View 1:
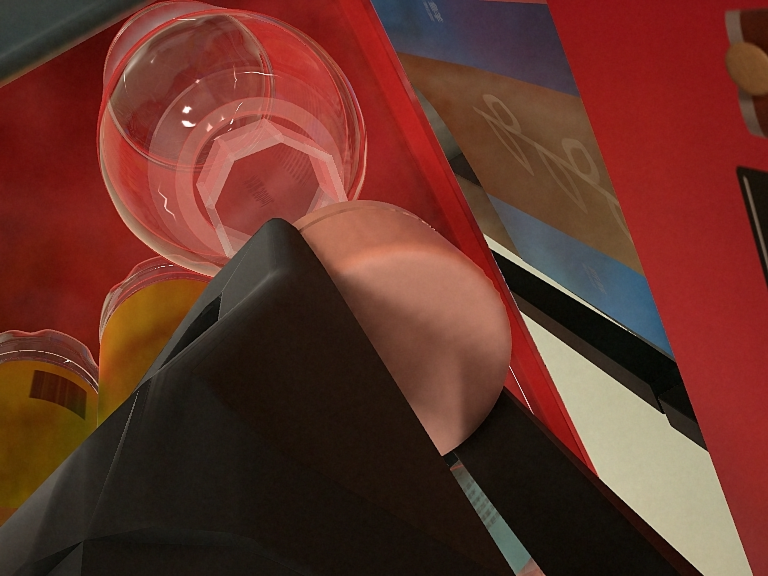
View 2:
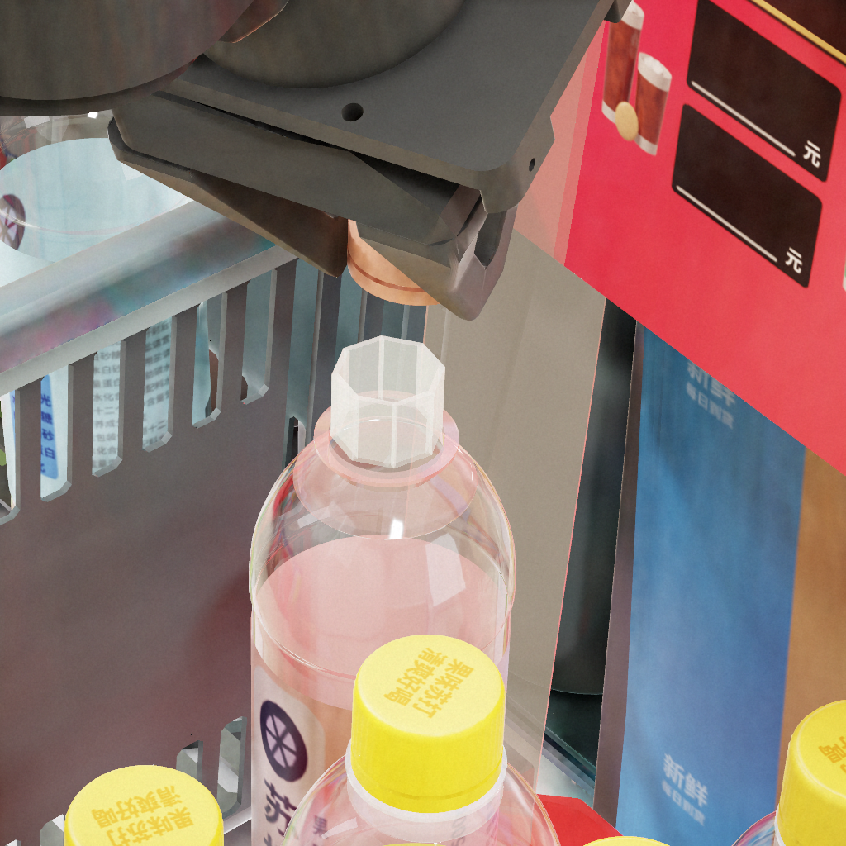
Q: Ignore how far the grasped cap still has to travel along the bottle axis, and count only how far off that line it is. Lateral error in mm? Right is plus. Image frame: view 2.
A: 5.6 mm

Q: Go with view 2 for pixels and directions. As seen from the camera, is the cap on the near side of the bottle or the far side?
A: near
